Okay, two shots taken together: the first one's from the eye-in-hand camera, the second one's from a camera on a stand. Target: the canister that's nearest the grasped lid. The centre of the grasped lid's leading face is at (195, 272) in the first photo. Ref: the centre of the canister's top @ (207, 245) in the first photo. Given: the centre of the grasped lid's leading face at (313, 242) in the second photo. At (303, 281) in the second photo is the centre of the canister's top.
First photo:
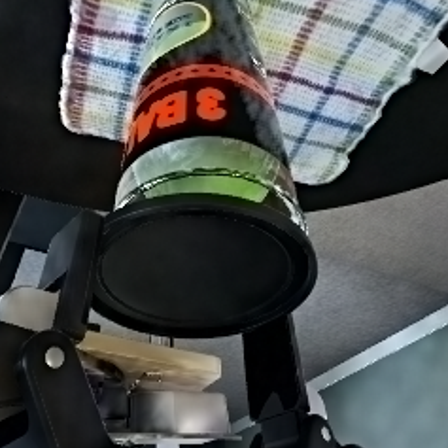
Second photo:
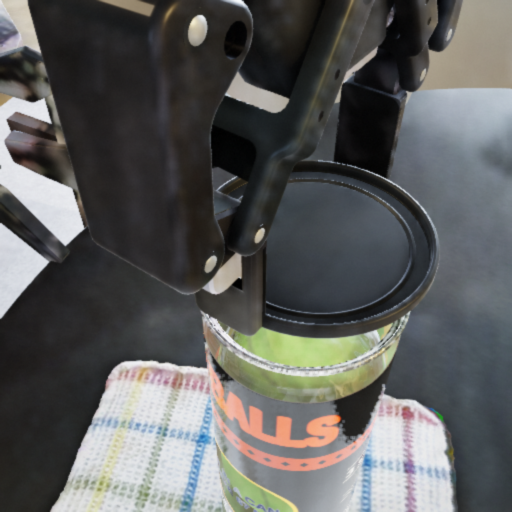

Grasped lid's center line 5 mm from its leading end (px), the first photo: (195, 285)
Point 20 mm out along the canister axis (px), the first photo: (208, 292)
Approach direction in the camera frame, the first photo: [-0.02, -0.70, 0.72]
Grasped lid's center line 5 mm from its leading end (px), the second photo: (314, 231)
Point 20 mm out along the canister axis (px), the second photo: (307, 239)
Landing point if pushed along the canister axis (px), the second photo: (310, 271)
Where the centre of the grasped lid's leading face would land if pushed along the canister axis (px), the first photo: (195, 239)
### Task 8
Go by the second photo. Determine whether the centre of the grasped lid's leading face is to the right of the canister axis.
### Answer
Yes
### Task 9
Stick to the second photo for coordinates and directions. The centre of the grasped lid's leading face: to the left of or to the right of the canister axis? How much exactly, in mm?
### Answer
Right, 2.2 mm
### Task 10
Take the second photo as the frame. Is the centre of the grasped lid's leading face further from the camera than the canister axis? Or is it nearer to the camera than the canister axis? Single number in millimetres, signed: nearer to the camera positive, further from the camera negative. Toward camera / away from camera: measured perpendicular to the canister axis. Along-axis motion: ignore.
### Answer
-5.1
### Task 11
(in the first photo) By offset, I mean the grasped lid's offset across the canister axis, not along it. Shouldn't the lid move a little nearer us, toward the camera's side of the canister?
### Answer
No
